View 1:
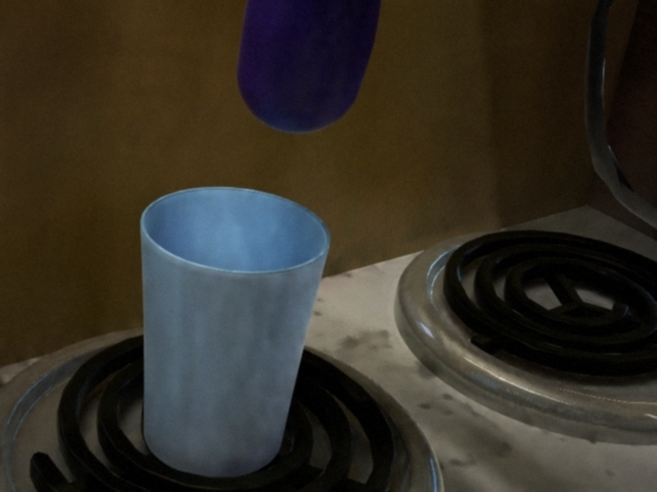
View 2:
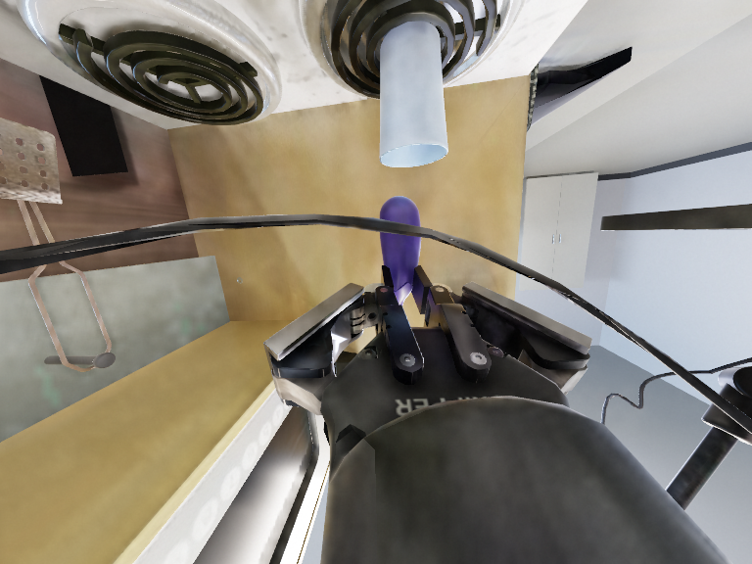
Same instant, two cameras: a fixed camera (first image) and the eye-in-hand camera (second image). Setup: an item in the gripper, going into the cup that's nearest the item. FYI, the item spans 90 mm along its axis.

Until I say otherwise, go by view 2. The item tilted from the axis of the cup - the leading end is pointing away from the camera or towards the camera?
away
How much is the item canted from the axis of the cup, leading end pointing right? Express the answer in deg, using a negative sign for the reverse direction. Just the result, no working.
0
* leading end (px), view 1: [287, 128]
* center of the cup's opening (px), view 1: [236, 226]
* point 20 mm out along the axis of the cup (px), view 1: [244, 154]
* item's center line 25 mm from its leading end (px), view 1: [305, 34]
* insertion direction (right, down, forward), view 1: [-0.14, 0.88, 0.45]
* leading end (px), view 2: [397, 196]
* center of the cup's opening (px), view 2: [413, 157]
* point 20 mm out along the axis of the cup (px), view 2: [413, 186]
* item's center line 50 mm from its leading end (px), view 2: [400, 263]
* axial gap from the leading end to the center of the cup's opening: 26 mm
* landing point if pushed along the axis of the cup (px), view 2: [396, 158]
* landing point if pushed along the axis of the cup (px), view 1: [275, 219]
